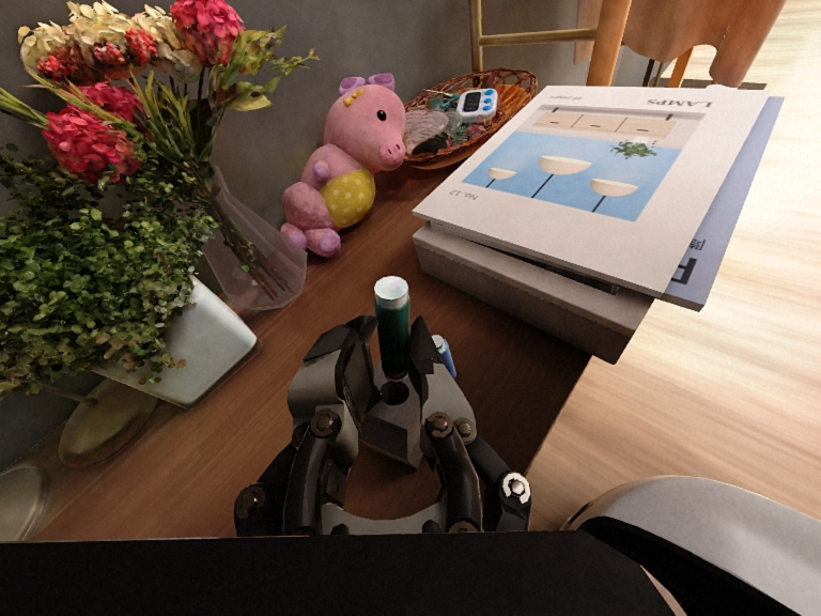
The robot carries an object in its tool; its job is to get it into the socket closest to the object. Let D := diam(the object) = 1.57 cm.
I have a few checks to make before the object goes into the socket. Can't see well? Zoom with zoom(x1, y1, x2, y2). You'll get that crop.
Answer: zoom(290, 270, 480, 460)
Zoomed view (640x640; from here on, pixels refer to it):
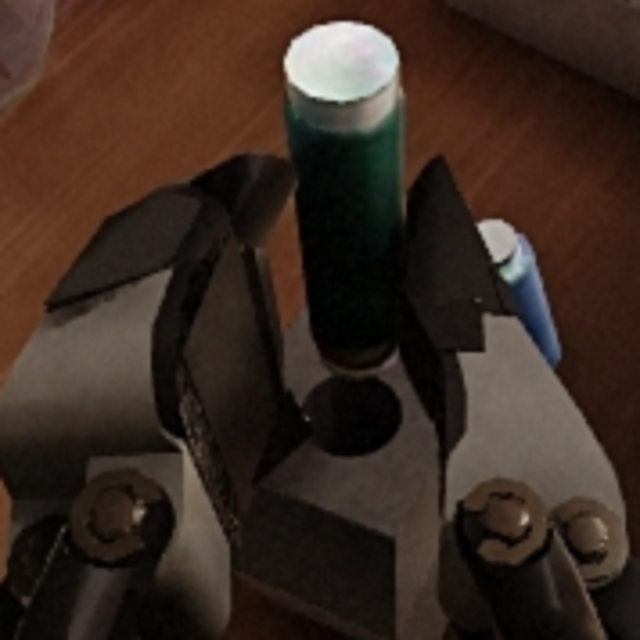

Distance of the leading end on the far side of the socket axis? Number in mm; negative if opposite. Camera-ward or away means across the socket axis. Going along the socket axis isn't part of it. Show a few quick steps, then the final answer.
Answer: Leading end at (358, 344), socket at (351, 413)
Gap along the axis ≈ 27.0 mm
Pushed straight in, it lands at (363, 437)
Its miss has a component of 24.6 px toward the camera
Scale that way ≈ 4.47 px/mm
Offset = 24.6 / 4.47 = 5.5 mm
Answer: -5.5

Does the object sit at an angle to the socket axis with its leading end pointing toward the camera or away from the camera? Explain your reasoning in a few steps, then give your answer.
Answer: Leading end at (358, 344)
50 mm back along its center line: (347, 151)
If it were straight, that would be at (347, 115)
The difference has a component of 33.2 px toward the camera
At about 4.54 px/mm, that's 33.2 / 4.54 = 7.3 mm
Its rear end leans asin(7.3 / 50) = 8° that way, so its leading end points away from the camera
Answer: Away
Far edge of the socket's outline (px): (349, 372)
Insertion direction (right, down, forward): [0.00, 0.78, 0.63]
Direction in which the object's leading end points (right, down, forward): [0.00, 0.68, 0.74]
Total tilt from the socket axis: 8 degrees
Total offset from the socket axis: 5.8 mm
